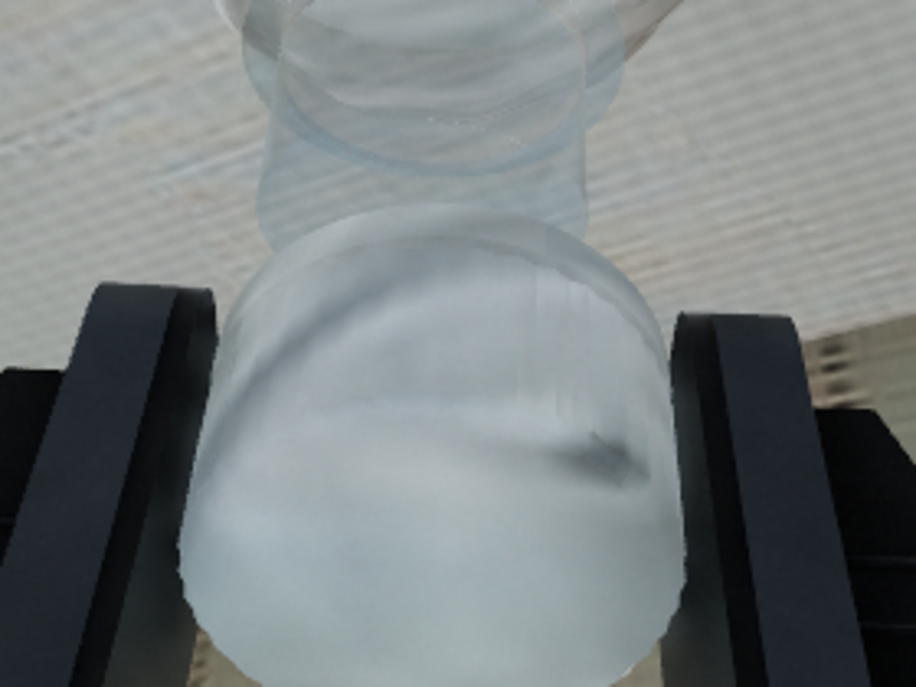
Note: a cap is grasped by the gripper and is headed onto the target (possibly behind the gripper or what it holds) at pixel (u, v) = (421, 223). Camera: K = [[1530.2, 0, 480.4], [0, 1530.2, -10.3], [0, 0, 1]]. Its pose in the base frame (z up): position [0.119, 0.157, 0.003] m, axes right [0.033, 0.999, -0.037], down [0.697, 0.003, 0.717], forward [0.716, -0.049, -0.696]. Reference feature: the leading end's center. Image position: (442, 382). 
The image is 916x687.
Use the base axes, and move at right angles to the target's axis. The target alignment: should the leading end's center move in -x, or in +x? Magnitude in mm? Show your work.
Move right ≈ -2.3 mm, along [0.09, 1.00, 0.00]
Move away from the camera ≈ 2.9 mm, along [1.00, -0.09, 0.00]
x: -2.3 × 0.09 + 2.9 × 1.0 = 2.7 mm
Answer: +x, 2.7 mm

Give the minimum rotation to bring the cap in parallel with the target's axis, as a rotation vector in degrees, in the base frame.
[2, 15, 0]

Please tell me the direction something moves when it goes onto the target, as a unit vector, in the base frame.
[0.00, 0.00, -1.00]

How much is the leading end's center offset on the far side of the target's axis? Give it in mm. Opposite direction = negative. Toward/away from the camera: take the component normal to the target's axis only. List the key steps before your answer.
Leading end at (442, 382), target at (421, 223)
Gap along the axis ≈ 14.9 mm
Pushed straight on, it lands at (453, 202)
Its miss has a component of 22.7 px toward the camera
Scale that way ≈ 7.92 px/mm
Offset = 22.7 / 7.92 = 2.9 mm
Answer: -2.9

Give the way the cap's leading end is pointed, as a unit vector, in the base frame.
[0.25, -0.04, -0.97]

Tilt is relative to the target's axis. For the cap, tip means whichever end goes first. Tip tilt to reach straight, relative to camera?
15° toward the camera.

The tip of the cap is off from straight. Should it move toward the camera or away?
toward

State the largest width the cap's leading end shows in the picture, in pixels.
452 px

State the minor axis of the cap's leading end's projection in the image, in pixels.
332 px

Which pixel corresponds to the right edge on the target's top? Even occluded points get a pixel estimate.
(588, 234)

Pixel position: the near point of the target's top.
(427, 117)

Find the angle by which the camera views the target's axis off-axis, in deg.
55 deg

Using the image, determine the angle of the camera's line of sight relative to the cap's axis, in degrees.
46 deg

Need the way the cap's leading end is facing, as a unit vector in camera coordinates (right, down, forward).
[0.01, -0.52, 0.86]
